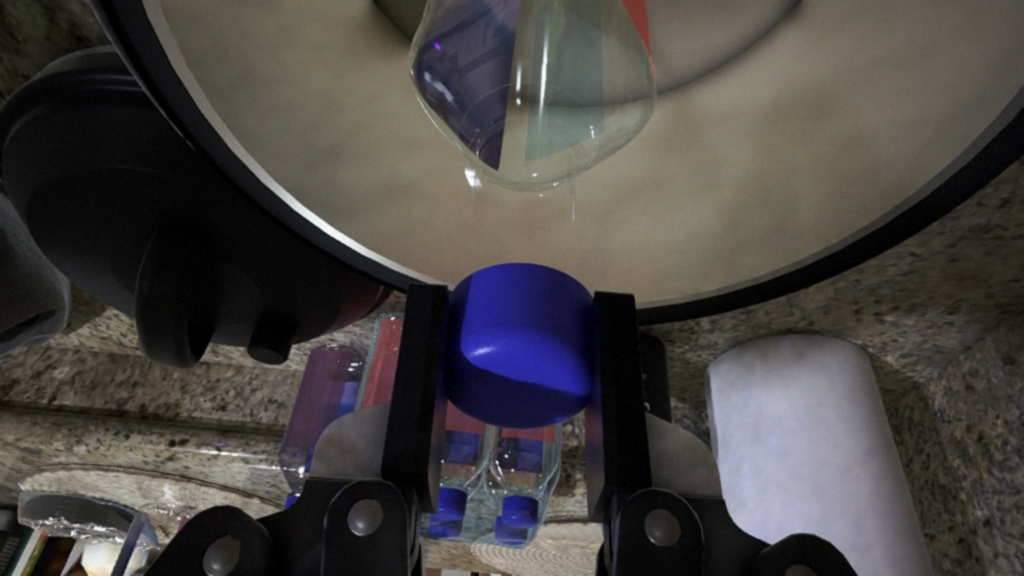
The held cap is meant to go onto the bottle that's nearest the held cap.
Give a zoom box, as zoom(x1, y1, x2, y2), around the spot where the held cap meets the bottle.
zoom(320, 70, 720, 470)
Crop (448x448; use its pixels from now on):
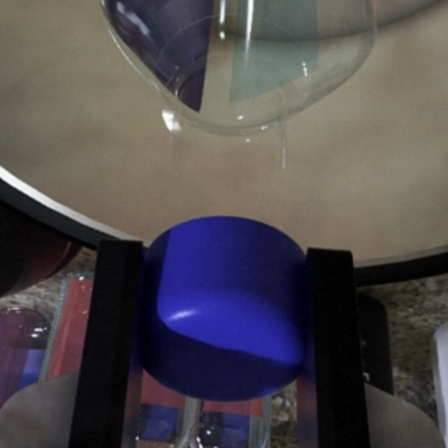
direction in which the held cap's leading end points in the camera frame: [0.06, -0.73, 0.68]
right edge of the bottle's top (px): (286, 161)
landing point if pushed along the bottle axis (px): (235, 150)
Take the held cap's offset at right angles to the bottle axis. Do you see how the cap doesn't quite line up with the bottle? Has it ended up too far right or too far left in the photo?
It's ended up too far right.
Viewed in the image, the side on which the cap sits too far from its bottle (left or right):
Right
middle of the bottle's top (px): (227, 156)
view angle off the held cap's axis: 49°
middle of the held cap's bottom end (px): (226, 274)
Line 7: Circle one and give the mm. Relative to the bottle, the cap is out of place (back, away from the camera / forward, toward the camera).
Forward, toward the camera, 2.0 mm
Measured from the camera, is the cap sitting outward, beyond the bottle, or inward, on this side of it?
Inward
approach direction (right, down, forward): [0.07, -0.81, 0.58]
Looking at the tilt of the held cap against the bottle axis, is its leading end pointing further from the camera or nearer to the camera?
further
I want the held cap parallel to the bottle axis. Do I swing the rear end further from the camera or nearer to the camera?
further
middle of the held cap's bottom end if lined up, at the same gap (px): (216, 279)
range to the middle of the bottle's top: 14.9 cm
